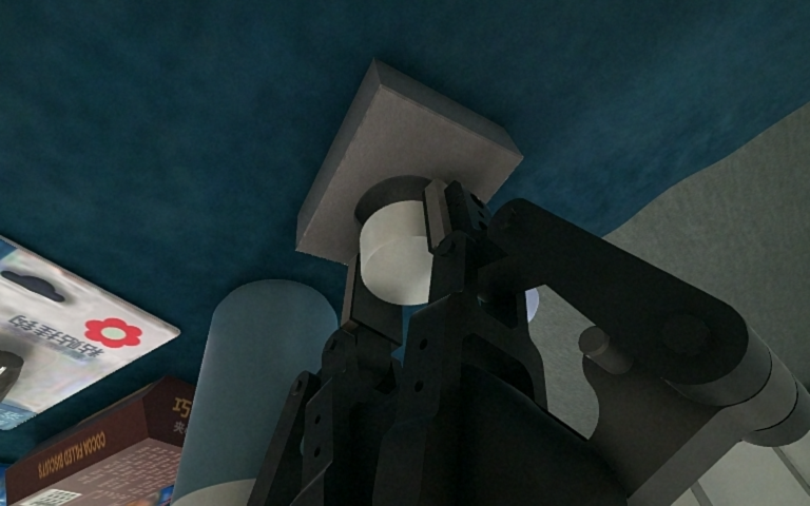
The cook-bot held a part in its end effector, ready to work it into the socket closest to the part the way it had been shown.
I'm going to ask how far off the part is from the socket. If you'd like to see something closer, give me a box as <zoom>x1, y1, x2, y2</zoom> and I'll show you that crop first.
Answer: <zoom>310, 120, 490, 300</zoom>
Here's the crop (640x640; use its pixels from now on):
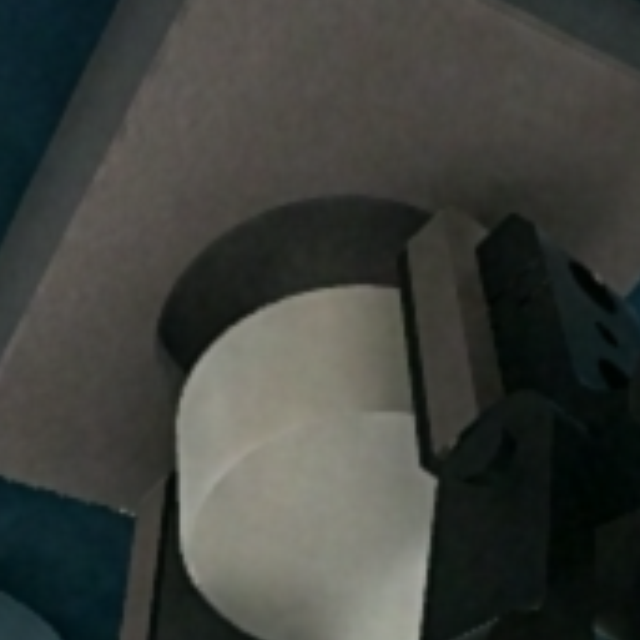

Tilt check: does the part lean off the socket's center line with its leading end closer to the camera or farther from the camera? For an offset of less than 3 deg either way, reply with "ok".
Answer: ok

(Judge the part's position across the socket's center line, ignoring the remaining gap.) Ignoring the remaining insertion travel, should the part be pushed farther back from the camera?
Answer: No.

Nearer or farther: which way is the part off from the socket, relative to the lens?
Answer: Farther

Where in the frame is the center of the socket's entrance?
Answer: (331, 346)

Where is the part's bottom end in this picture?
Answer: (348, 424)

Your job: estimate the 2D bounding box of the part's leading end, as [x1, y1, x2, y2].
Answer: [178, 286, 517, 542]

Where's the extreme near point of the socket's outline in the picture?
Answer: (298, 200)

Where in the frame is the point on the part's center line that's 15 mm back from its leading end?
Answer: (363, 525)

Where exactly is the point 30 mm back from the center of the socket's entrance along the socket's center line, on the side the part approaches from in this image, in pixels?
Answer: (375, 542)

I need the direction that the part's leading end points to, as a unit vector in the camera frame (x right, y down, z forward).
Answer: [-0.09, -0.69, 0.72]

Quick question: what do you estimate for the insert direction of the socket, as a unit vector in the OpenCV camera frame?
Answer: [-0.14, -0.68, 0.71]

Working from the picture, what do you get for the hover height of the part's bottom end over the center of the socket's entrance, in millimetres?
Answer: 10.6 mm

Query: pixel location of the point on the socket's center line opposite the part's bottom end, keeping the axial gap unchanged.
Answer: (345, 409)

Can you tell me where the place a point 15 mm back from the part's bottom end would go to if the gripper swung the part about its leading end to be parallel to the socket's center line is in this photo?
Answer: (371, 525)

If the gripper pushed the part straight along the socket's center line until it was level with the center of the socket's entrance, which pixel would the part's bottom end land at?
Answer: (334, 360)
